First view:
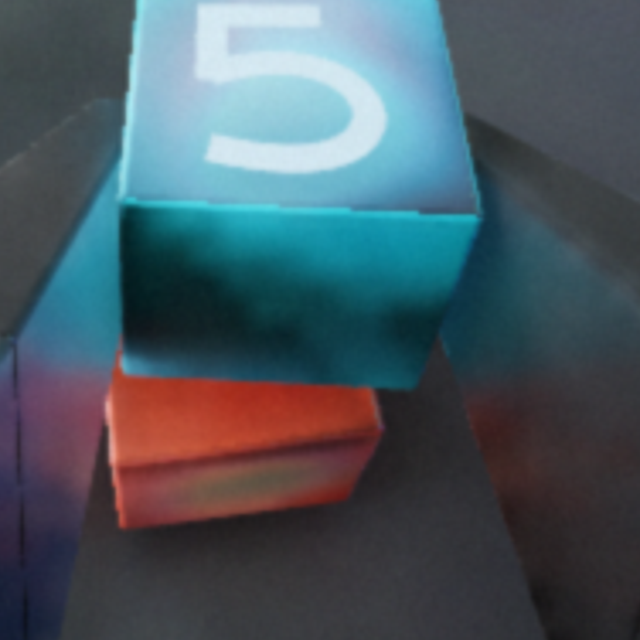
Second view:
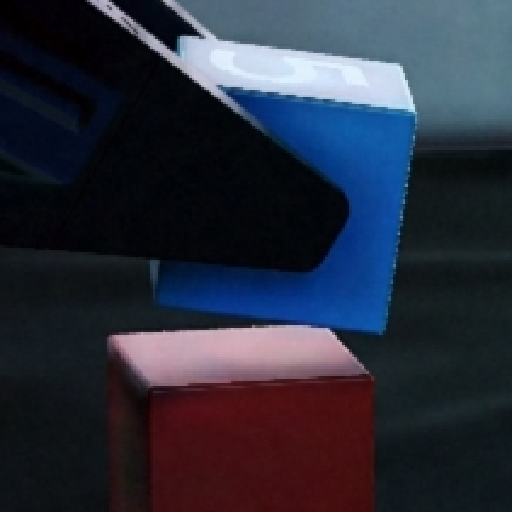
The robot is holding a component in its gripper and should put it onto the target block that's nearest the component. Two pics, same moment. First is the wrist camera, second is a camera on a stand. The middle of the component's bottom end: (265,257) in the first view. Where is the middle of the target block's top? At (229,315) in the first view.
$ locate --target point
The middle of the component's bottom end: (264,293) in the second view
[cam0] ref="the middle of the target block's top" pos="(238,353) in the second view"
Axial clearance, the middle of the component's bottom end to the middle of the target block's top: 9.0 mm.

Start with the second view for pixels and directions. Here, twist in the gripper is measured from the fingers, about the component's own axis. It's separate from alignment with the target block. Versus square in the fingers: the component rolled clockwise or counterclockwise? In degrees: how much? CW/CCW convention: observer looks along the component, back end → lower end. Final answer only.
2° clockwise

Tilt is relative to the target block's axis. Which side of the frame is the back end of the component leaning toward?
Right

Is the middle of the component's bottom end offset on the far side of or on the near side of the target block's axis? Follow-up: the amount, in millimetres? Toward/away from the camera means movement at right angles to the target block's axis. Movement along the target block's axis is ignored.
3.4 mm to the near side

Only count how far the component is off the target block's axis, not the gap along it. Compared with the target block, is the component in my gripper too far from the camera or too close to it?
It's too close to the camera.

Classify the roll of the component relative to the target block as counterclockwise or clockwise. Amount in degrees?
9° clockwise
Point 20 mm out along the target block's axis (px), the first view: (239,237)
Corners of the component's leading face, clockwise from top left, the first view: (140,145), (385,157), (418,392), (121,378)
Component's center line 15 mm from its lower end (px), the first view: (278,174)
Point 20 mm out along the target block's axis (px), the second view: (238,205)
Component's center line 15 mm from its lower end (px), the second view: (280,183)
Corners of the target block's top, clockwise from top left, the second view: (104,331), (326,320), (376,376), (146,388)
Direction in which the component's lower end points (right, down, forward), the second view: [-0.16, 0.95, 0.25]
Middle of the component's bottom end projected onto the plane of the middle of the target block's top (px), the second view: (264,360)
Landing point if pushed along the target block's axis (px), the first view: (259,290)

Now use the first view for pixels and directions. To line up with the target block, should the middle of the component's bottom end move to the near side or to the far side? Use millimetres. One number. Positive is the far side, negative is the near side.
-3.7

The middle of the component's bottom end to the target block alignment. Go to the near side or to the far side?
Near side
